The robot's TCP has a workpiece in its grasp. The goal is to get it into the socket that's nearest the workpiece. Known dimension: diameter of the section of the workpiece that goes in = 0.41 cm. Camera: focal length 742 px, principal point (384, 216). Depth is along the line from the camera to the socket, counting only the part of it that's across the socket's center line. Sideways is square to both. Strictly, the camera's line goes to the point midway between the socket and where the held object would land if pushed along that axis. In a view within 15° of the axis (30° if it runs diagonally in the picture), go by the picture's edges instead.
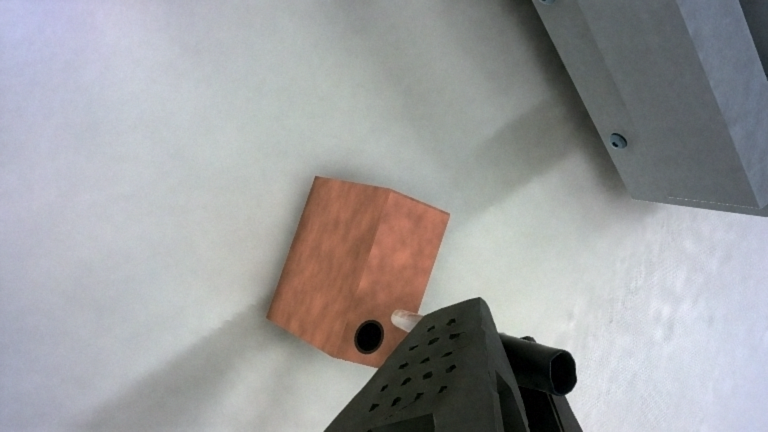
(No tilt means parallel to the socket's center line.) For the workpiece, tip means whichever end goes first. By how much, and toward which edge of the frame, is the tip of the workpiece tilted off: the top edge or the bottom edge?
5° toward the bottom edge

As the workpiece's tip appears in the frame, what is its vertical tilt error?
Tip tilted down

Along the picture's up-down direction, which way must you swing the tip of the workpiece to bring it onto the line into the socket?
Upward

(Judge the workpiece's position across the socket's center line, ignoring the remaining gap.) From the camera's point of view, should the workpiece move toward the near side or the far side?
Toward the far side.

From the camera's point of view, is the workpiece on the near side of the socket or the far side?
The near side.

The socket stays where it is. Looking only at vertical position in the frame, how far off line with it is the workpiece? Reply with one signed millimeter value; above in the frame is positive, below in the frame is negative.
+6.1 mm

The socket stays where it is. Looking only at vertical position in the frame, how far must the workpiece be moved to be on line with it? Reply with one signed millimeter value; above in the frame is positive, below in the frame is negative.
-6.1 mm
